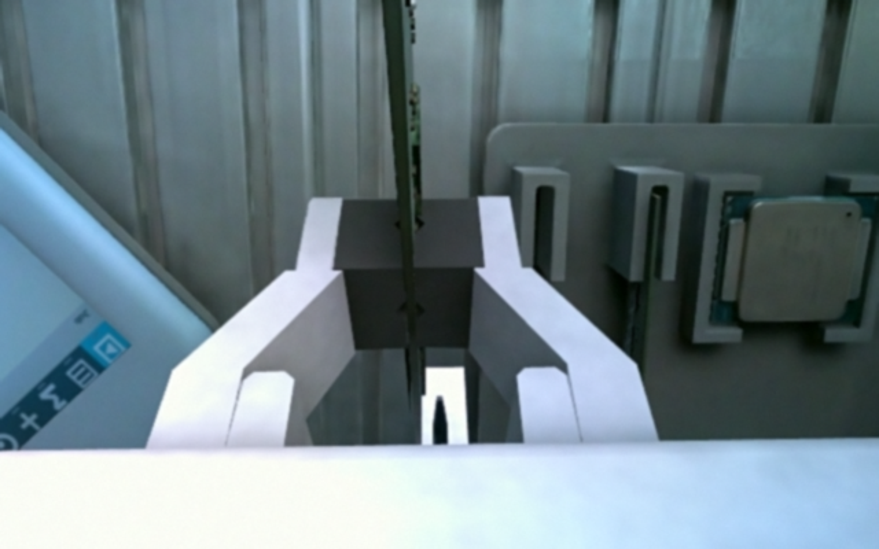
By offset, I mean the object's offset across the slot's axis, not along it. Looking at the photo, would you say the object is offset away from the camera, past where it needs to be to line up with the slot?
No
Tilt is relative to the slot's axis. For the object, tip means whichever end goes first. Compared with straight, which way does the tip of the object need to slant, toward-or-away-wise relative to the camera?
Toward the camera
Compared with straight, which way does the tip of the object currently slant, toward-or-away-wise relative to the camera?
Away from the camera
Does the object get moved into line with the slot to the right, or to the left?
right
